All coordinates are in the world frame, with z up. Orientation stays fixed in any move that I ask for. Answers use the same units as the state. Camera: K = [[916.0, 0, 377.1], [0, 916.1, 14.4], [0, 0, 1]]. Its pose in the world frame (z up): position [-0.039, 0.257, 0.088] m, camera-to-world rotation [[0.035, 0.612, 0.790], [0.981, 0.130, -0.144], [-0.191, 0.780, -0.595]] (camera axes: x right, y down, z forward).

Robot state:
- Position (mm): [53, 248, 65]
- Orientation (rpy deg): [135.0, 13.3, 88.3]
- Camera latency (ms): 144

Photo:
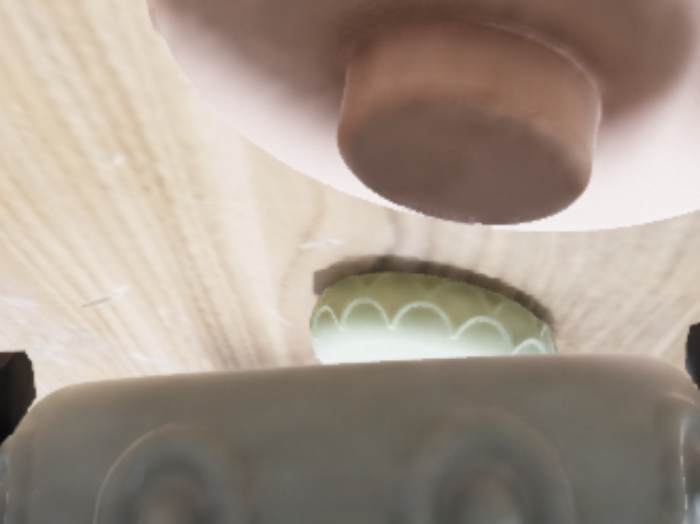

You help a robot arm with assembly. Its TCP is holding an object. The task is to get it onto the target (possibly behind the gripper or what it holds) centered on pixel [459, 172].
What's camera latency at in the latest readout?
144 ms

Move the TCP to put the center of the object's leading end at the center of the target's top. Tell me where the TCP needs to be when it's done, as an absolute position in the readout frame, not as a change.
[50, 254, 45]

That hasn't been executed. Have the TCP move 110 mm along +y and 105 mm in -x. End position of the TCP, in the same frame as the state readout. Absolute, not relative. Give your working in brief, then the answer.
Now at [53, 248, 65]
Move by [-105, 110, 0]
x: 53 - 105 = -52
y: 248 + 110 = 358
z: 65 + 0 = 65
=> [-52, 358, 65]
